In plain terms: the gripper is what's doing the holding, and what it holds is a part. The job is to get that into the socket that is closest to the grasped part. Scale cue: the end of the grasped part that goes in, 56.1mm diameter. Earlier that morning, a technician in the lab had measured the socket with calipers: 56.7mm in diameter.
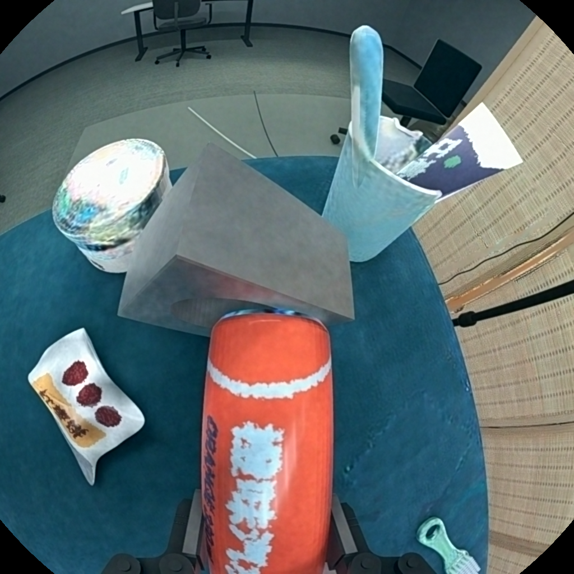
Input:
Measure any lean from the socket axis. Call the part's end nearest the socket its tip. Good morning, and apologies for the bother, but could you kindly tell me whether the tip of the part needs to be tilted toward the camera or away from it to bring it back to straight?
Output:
Toward
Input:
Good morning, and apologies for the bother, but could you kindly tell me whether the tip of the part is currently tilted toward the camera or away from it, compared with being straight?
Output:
Away
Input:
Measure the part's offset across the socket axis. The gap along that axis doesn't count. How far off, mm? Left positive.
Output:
-19.9 mm
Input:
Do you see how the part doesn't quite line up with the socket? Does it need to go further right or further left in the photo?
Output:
It needs to go further left.
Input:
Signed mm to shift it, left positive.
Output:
19.9 mm
